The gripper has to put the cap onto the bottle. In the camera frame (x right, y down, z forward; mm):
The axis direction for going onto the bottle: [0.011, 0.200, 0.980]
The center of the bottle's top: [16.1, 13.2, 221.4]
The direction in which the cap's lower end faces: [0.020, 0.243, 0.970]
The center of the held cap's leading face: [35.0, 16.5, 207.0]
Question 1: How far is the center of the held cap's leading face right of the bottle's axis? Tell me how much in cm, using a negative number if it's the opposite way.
1.91

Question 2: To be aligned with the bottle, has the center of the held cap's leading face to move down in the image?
no

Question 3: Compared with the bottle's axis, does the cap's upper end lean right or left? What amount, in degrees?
0°

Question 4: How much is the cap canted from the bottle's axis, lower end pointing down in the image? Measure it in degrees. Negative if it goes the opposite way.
3
